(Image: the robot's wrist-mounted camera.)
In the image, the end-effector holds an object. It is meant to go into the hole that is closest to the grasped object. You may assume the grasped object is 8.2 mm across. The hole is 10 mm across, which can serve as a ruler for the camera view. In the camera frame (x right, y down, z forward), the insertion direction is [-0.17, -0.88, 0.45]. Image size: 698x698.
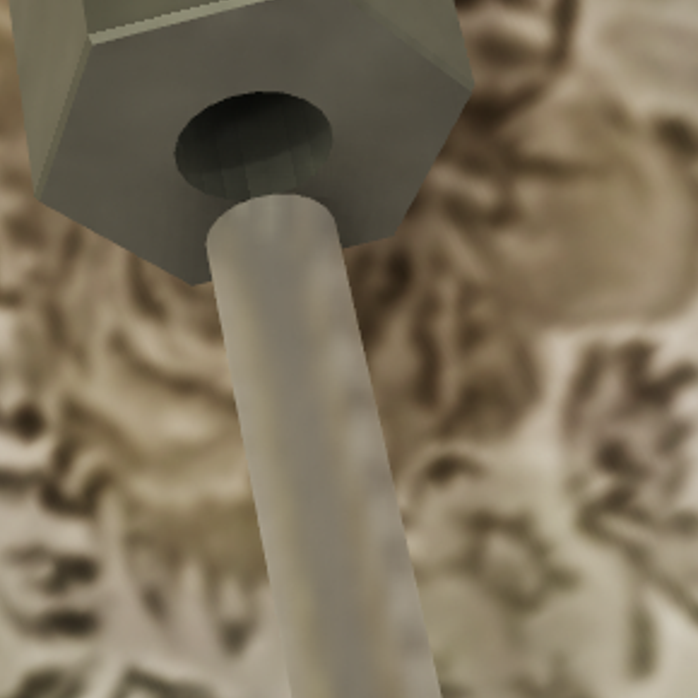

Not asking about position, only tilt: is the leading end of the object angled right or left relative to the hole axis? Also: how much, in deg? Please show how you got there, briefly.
Leading end at [271, 237]
30 mm back along its center line: [357, 654]
If it were straight, that would be at [351, 656]
The difference has a component of 6.5 px right
At about 17.69 px/mm, that's 6.5 / 17.69 = 0.4 mm
Its tail end leans asin(0.4 / 30) = 1° that way, so its leading end points left
Answer: Left, 1°
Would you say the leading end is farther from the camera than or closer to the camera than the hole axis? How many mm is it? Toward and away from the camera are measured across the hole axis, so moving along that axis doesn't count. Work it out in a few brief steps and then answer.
Leading end at [271, 237], hole at [254, 147]
Gap along the axis ≈ 5.8 mm
Pushed straight in, it lands at [257, 166]
Its miss has a component of 19.0 px farther from the camera
Scale that way ≈ 10.4 px/mm
Offset = 19.0 / 10.4 = 1.8 mm
Answer: Farther, 1.8 mm
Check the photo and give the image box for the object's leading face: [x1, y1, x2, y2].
[206, 194, 335, 279]
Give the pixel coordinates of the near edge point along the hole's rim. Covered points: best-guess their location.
[243, 93]
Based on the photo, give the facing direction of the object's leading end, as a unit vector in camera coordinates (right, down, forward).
[-0.18, -0.87, 0.45]
